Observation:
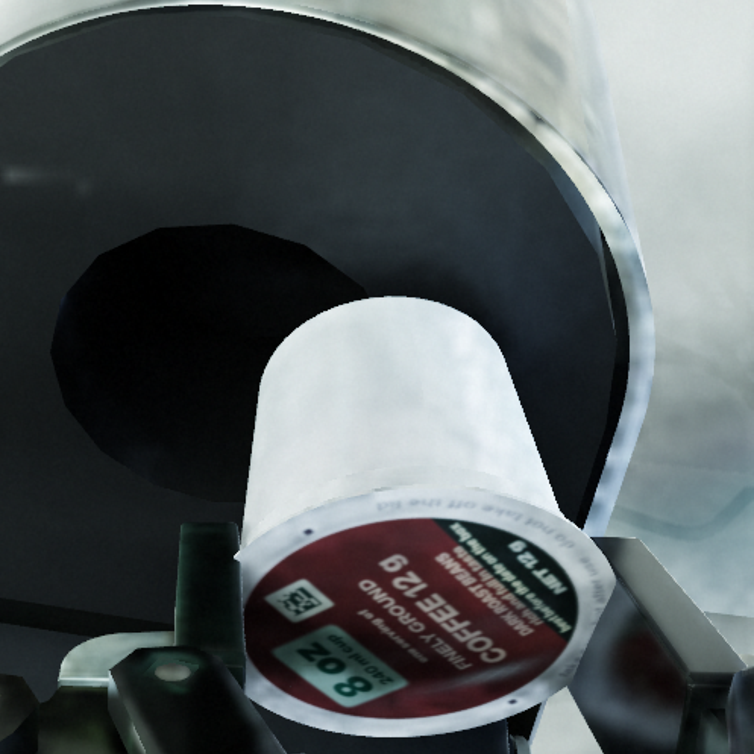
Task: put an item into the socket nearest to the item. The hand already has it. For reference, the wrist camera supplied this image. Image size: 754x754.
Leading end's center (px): [380, 382]
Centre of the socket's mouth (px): [222, 373]
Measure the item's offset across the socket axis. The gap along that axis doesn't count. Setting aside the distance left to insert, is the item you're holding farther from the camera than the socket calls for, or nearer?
Nearer
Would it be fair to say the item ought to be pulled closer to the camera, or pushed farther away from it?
pushed
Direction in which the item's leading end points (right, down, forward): [0.04, -0.68, 0.73]
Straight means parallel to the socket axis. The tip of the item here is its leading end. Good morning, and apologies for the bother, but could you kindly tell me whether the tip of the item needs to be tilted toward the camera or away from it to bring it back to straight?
Away
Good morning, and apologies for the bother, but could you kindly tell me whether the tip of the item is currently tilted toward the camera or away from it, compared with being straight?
Toward
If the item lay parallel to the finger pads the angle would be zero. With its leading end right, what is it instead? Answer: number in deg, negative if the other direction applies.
+1
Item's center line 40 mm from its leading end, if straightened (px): [365, 580]
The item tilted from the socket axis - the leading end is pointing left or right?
Left
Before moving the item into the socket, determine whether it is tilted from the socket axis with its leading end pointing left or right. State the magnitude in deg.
Left, 7°
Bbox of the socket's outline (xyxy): [52, 223, 400, 500]
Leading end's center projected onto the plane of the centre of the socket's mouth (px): [382, 360]
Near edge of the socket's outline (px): [238, 223]
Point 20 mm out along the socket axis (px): [203, 457]
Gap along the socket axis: 6 mm
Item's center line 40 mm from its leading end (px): [403, 595]
